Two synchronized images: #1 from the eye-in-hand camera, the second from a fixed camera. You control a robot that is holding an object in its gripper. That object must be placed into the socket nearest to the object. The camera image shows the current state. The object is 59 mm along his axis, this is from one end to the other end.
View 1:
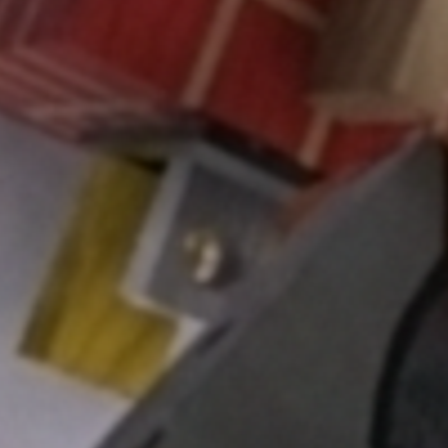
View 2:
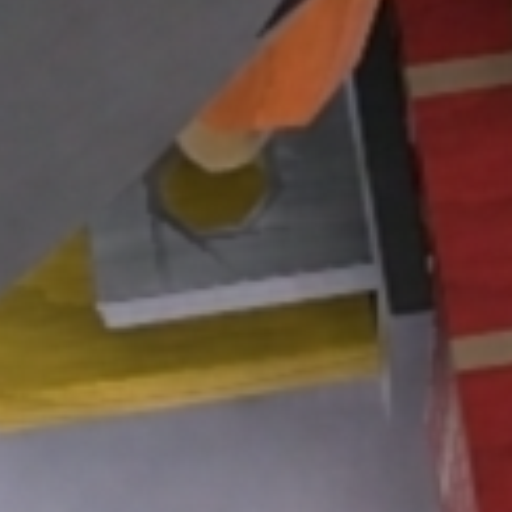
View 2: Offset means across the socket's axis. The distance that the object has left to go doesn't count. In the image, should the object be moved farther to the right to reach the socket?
No

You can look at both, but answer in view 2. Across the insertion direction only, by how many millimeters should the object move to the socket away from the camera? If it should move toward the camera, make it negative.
+1.6 mm

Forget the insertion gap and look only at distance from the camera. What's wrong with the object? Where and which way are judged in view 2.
Too close to the camera.

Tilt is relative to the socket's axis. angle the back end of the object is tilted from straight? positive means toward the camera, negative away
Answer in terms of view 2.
-7°

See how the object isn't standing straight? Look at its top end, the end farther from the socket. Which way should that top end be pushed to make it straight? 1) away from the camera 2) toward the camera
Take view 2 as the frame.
2
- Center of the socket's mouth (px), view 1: (215, 257)
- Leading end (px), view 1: (270, 261)
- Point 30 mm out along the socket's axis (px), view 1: (341, 271)
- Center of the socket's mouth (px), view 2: (210, 175)
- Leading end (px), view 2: (215, 148)
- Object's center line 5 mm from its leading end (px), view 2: (223, 114)
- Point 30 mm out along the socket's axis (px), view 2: (178, 31)
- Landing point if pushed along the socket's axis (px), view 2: (225, 195)
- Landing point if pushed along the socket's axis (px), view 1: (227, 256)

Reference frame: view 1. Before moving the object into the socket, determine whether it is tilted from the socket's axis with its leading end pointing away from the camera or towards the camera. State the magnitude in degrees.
Can't tell exactly from this view: probably between 2° towards and 38° away. A closer look or another angle would help.

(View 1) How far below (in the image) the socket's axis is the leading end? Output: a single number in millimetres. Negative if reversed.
-0.3
